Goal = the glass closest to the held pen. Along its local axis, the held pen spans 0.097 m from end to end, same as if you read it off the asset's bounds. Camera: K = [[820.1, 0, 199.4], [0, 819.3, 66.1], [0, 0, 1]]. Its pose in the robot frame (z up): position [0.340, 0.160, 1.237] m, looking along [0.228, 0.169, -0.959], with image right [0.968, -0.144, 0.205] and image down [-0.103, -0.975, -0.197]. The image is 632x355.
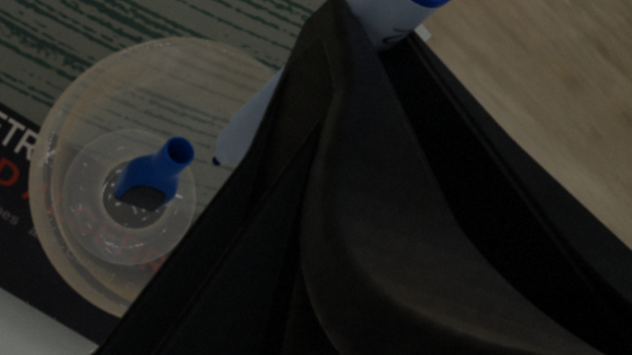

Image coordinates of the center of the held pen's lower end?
[215, 161]
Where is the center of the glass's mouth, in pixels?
[188, 175]
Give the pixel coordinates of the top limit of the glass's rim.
[188, 44]
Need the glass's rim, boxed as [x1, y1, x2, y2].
[52, 44, 314, 313]
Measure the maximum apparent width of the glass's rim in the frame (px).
269 px
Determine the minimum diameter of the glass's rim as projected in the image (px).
260 px
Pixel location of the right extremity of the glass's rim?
[315, 176]
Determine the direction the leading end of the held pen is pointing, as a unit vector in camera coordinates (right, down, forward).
[-0.31, 0.39, 0.86]
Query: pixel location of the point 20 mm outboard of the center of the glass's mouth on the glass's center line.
[203, 169]
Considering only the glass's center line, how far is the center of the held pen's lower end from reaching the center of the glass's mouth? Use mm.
Unclear when looking along the axis: roughly 25 to 49 mm. A side view would help.
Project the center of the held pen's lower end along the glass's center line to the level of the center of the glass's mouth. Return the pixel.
[191, 171]
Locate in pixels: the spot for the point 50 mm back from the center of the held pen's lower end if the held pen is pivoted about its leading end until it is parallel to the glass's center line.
[276, 138]
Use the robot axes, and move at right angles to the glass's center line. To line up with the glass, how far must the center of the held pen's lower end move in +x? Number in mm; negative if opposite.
-1.1
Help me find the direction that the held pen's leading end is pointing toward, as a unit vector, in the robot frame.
[-0.15, -0.19, -0.97]
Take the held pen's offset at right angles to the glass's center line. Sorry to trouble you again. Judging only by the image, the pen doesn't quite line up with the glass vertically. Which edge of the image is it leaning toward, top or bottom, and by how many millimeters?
Top, 1.1 mm
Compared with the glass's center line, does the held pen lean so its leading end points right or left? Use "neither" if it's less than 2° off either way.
left
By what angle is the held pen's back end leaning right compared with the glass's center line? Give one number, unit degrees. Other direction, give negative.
6.7
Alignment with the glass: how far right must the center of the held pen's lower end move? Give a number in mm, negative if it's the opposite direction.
-1.0
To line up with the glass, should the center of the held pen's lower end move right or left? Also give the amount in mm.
left, 1.0 mm
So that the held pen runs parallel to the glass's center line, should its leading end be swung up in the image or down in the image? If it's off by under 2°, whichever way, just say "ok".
up
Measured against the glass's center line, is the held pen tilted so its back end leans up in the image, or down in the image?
up
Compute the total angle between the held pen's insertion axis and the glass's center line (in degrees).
14.0°
